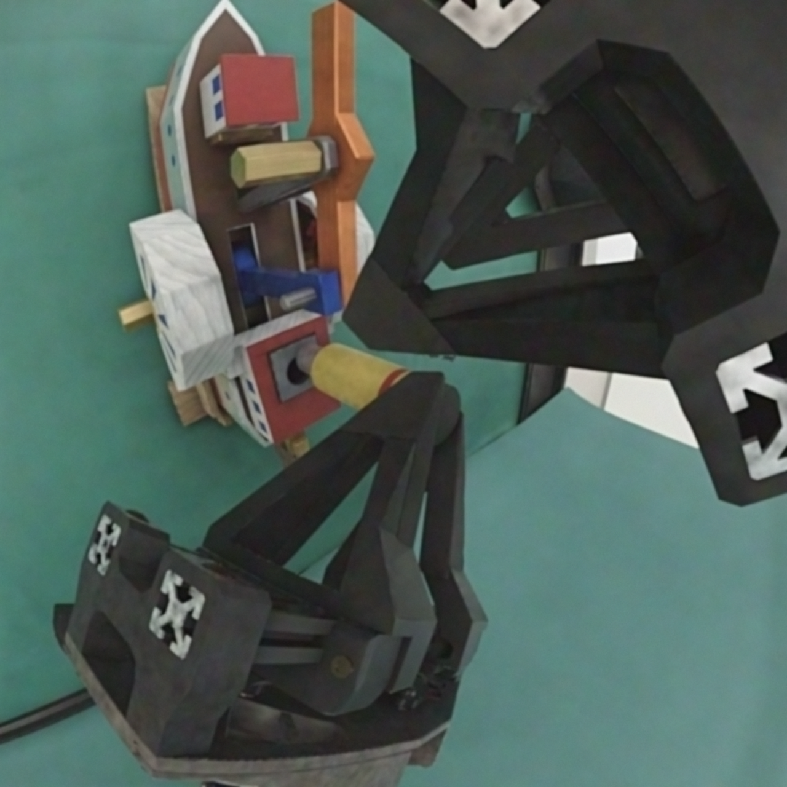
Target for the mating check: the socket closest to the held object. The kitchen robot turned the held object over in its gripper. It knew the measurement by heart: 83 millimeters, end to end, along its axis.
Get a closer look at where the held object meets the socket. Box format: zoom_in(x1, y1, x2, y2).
zoom_in(260, 300, 380, 420)
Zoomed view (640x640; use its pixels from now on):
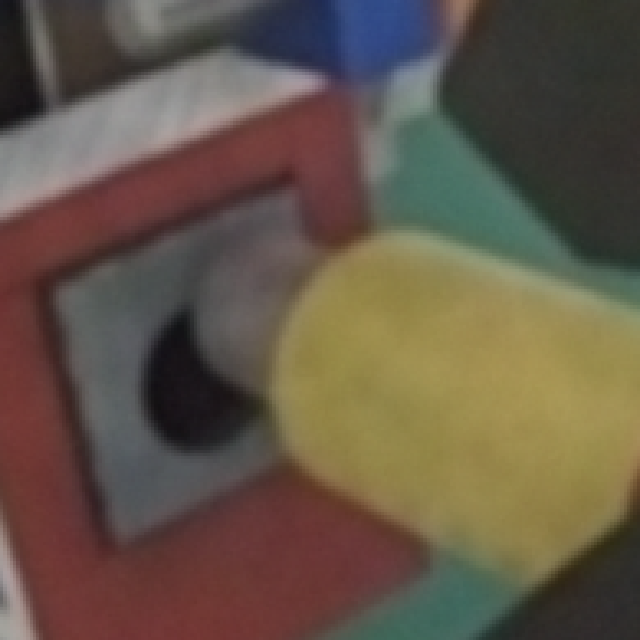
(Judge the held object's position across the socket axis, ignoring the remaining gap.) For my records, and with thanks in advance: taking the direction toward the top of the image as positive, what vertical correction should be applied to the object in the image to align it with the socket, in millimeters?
-7.4 mm
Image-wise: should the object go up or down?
Down
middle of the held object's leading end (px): [246, 302]
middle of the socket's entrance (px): [209, 376]
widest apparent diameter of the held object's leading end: 142 px
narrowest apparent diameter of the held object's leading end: 113 px
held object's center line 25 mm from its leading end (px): [412, 375]
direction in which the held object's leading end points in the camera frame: [-0.70, -0.30, 0.65]
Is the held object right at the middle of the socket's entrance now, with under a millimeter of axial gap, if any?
yes
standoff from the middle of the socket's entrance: 0.8 mm
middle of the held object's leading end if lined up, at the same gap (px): [213, 378]
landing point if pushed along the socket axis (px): [241, 300]
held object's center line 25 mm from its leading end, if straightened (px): [416, 376]
